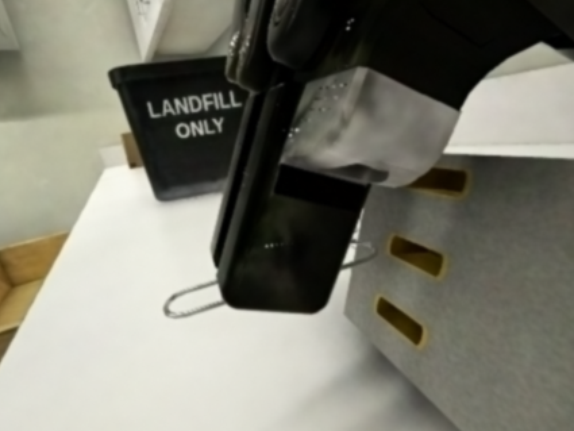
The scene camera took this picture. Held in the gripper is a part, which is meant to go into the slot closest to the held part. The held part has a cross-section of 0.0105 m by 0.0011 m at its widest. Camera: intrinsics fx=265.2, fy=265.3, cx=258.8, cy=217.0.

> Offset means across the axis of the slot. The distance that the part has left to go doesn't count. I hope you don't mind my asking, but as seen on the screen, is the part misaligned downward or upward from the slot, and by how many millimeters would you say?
Upward, 2.7 mm
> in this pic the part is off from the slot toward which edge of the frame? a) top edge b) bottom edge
a
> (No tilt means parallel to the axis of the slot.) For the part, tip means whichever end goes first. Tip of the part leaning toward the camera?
Yes
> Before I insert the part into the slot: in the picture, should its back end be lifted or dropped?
Lifted
